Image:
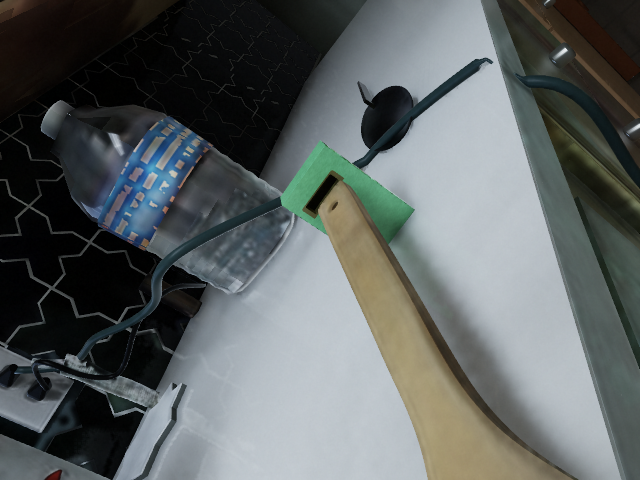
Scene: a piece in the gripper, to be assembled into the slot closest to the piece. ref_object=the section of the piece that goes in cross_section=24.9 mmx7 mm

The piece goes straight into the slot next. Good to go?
Not yet. Tilt the piece's tail end 6 degrees toward the top of the picture, pivoting on its leading end. Shift the piece 5 mm to the left. Then slide it straight in.

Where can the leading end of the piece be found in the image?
[332, 196]

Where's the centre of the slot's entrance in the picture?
[322, 194]

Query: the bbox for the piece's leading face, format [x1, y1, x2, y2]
[319, 181, 346, 211]

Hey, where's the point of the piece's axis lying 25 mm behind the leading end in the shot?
[339, 210]

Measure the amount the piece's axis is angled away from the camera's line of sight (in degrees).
21

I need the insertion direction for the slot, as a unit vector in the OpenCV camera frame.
[-0.13, -0.31, 0.94]

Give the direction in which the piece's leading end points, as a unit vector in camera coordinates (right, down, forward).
[-0.15, -0.41, 0.90]

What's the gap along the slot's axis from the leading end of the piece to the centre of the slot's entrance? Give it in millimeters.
Hard to tell from nearly end-on: roughly 0 to 20 mm. A side view would settle it.

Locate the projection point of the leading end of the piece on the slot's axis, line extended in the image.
[324, 197]

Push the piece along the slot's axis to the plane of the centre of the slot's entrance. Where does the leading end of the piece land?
[330, 193]

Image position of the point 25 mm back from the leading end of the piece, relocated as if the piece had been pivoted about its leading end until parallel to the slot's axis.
[338, 206]

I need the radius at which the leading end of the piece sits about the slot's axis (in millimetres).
5
